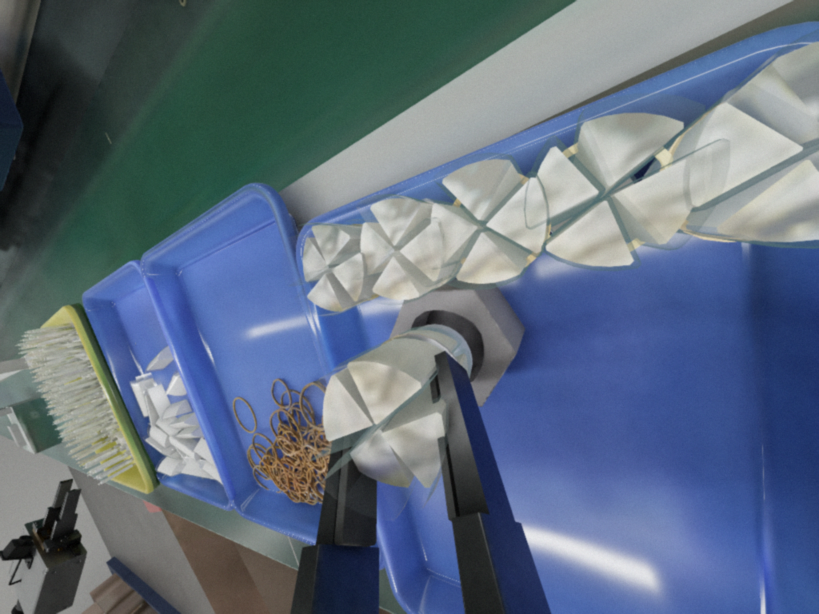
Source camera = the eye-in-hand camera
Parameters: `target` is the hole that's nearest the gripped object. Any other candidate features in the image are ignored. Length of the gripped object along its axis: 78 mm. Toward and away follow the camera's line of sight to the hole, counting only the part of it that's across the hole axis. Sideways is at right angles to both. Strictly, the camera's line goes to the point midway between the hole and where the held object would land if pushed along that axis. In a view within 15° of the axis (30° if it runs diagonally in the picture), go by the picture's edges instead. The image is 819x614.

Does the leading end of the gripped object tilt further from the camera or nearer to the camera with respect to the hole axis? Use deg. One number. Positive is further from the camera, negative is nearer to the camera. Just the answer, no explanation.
10.2
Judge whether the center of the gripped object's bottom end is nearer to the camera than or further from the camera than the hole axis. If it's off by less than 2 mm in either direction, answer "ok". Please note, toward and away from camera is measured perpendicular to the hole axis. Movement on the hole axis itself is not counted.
further
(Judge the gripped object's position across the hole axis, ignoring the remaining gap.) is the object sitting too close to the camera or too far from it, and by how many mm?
too far from the camera, 4 mm
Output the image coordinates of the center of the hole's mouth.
(443, 348)
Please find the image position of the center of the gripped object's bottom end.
(437, 358)
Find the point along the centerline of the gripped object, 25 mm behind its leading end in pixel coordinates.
(422, 375)
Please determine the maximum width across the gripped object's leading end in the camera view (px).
71 px
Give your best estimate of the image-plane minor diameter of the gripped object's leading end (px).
64 px
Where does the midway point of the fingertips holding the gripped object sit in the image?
(400, 387)
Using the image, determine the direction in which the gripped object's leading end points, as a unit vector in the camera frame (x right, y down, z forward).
[0.34, -0.13, 0.93]
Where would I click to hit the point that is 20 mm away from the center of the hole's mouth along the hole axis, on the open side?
(428, 364)
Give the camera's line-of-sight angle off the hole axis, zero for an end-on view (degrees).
30.7°
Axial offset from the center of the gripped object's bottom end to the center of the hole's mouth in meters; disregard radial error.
0.005 m
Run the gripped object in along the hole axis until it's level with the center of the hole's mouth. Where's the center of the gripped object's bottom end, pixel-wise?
(440, 354)
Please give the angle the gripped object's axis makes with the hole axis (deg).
10.3°
